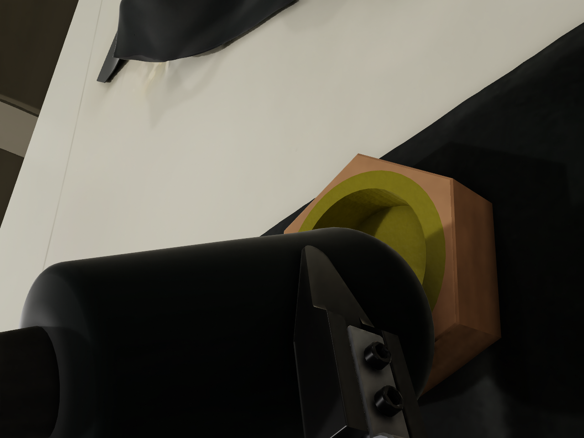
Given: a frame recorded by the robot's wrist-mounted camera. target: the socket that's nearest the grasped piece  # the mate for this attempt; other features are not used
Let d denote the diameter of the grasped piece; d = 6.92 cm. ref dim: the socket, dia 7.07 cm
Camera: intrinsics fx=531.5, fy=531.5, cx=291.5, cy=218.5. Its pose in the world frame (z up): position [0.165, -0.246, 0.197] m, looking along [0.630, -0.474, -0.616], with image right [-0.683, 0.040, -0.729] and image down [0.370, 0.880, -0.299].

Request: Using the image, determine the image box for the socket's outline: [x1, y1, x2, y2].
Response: [295, 188, 425, 353]
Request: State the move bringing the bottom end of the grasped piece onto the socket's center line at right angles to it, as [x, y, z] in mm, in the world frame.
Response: [14.3, -32.5, 0.0]
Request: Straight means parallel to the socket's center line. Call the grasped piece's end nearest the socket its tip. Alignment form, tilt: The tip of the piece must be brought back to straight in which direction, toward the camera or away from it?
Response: The tip must be brought back 6° toward the camera.
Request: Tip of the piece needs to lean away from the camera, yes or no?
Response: No
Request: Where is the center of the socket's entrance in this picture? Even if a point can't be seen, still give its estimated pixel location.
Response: (353, 268)
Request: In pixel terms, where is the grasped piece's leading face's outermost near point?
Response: (436, 354)
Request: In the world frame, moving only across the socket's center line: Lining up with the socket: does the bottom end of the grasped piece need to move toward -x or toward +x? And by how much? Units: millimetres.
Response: 14.3 mm +x
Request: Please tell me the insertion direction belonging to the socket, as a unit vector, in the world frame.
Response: [0.00, 0.00, -1.00]
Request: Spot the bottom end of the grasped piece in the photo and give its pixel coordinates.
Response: (354, 326)
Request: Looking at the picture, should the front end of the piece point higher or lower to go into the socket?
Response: lower
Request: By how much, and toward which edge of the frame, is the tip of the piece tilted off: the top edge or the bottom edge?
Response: 15° toward the top edge
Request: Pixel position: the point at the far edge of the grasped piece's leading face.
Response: (290, 305)
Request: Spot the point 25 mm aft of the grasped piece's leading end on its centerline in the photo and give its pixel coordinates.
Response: (304, 335)
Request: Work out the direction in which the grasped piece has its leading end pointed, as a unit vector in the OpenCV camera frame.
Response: [0.72, 0.03, 0.70]
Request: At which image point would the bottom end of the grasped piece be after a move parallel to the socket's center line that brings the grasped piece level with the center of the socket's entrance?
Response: (390, 336)
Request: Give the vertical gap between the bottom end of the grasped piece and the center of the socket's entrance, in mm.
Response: 20.9
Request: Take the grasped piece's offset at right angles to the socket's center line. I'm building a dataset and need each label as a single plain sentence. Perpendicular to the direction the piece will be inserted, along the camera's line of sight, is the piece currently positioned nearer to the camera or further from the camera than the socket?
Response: It is positioned nearer to the camera.
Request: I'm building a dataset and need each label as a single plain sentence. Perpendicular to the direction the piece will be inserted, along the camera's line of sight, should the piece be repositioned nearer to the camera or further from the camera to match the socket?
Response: It should be repositioned further from the camera.
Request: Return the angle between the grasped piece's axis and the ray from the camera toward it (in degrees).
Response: 40
